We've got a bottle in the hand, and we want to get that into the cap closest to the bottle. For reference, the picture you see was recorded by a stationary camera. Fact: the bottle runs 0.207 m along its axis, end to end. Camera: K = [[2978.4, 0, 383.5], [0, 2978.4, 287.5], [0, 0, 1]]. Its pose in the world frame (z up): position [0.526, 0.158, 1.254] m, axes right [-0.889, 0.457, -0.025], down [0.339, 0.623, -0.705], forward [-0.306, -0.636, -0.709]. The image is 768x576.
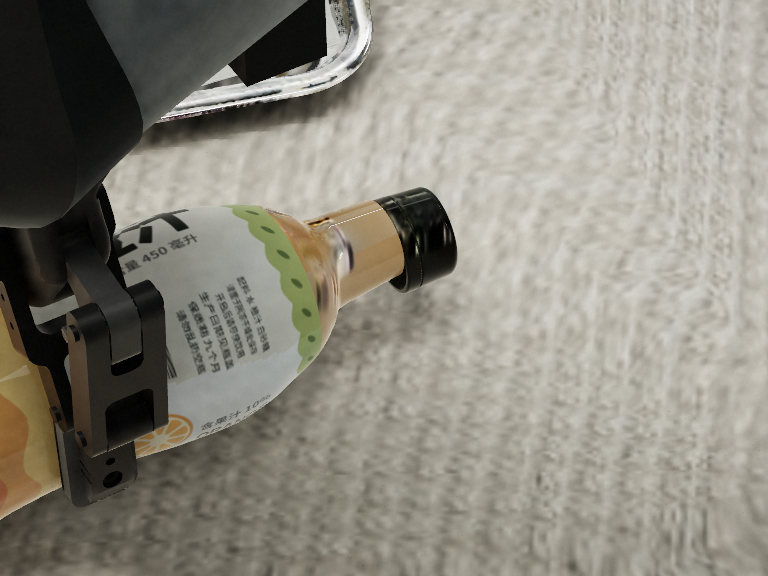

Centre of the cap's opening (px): (387, 247)
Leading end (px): (383, 237)
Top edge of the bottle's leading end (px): (366, 199)
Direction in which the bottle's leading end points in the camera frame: [0.85, -0.38, 0.36]
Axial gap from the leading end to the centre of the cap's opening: 2 mm
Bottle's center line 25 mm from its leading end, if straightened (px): (311, 262)
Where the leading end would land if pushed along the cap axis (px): (388, 235)

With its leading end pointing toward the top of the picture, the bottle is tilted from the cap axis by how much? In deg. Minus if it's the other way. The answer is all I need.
4

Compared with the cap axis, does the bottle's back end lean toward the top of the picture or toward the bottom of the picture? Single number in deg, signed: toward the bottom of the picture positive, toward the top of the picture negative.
4

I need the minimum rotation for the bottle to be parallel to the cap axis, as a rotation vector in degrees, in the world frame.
[0, 1, -6]

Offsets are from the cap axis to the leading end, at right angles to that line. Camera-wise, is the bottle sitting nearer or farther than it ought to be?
nearer

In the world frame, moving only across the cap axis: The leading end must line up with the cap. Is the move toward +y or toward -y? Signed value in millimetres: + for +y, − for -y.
-2

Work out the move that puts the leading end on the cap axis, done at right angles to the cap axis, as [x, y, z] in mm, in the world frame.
[-0.1, -1.7, -7.0]

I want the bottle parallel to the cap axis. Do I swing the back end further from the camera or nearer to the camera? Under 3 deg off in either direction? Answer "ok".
Further

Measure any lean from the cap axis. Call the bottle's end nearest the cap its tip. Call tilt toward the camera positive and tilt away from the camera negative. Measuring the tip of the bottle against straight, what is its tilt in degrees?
-4°

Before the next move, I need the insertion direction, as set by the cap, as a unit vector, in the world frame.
[-1.00, 0.02, 0.00]
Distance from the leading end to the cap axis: 7 mm
